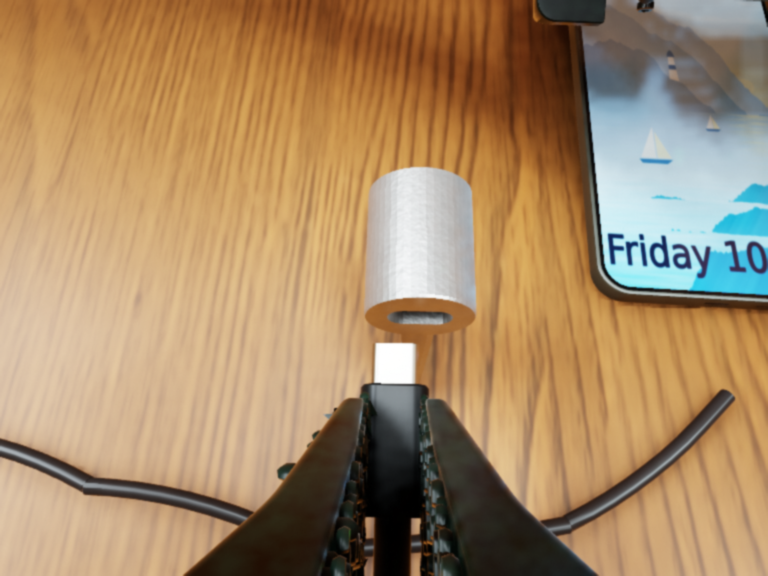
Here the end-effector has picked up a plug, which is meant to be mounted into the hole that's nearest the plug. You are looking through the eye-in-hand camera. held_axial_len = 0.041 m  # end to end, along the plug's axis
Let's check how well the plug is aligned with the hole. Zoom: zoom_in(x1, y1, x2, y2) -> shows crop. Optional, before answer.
zoom_in(130, 116, 590, 576)
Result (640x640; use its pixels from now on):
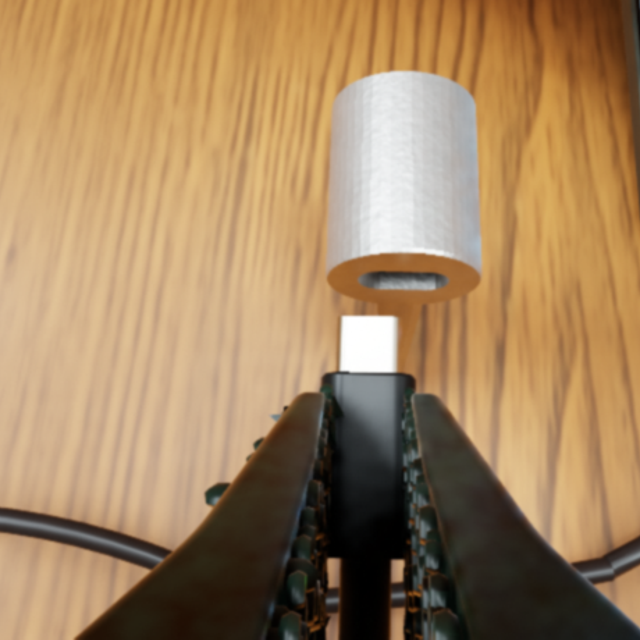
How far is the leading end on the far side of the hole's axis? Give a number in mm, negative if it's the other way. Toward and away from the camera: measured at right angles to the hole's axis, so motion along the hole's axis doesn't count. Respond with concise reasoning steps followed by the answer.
Leading end at (369, 317), hole at (403, 280)
Gap along the axis ≈ 7.8 mm
Pushed straight in, it lands at (370, 261)
Its miss has a component of 18.9 px to the near side
Scale that way ≈ 2.59 px/mm
Offset = 18.9 / 2.59 = 7.3 mm
Answer: -7.3
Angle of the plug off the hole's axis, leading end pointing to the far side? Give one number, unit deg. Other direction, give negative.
-4
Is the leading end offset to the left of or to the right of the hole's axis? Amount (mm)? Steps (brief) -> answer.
Leading end at (369, 317), hole at (403, 280)
Gap along the axis ≈ 7.8 mm
Pushed straight in, it lands at (370, 261)
Its miss has a component of 33.1 px left
Scale that way ≈ 7.32 px/mm
Offset = 33.1 / 7.32 = 4.5 mm
Answer: left, 4.5 mm
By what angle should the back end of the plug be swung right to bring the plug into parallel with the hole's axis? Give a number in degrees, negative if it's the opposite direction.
0
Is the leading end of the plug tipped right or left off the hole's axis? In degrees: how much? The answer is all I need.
0°
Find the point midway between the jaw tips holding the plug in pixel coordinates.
(367, 434)
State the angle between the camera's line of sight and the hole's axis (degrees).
70°
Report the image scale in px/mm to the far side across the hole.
2.4
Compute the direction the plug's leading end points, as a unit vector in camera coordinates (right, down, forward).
[0.02, -0.95, 0.32]
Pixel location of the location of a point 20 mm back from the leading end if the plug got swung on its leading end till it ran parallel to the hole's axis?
(366, 477)
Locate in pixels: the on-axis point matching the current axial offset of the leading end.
(403, 334)
